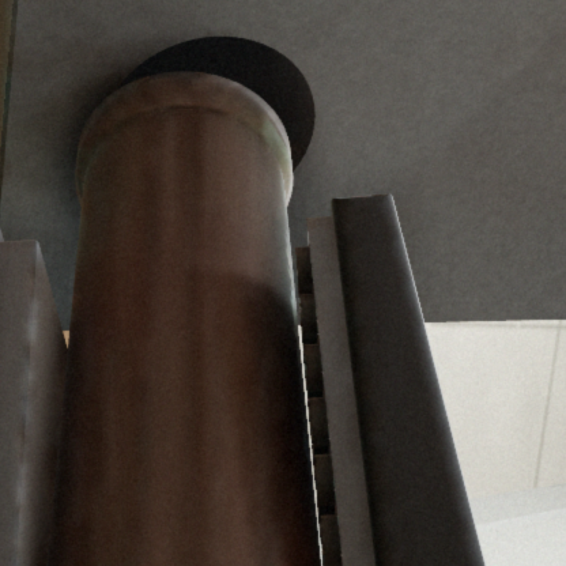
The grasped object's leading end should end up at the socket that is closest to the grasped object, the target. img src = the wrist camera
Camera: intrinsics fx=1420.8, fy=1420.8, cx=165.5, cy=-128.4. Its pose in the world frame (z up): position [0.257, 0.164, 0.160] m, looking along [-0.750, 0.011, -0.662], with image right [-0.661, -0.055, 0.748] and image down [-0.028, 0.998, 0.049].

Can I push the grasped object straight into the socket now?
No. Swing the grasped object's tail end 9.7° right, pivoting on its leading end. Move the grasped object 3 mm right. Then slide it straight in.

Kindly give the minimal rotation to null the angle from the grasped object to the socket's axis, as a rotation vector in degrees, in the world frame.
[4, -9, 2]

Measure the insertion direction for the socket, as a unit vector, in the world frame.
[-0.55, -0.41, -0.73]
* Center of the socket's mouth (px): (209, 129)
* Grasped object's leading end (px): (183, 155)
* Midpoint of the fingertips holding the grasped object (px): (177, 319)
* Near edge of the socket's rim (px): (183, 41)
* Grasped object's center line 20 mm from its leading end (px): (183, 303)
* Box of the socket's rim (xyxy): [101, 36, 315, 216]
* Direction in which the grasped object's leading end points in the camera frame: [0.01, -0.45, 0.89]
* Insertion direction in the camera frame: [-0.16, -0.43, 0.89]
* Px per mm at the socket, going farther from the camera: 8.1
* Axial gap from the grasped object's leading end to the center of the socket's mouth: 3 mm
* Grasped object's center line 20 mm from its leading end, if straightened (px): (223, 298)
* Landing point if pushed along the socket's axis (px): (178, 136)
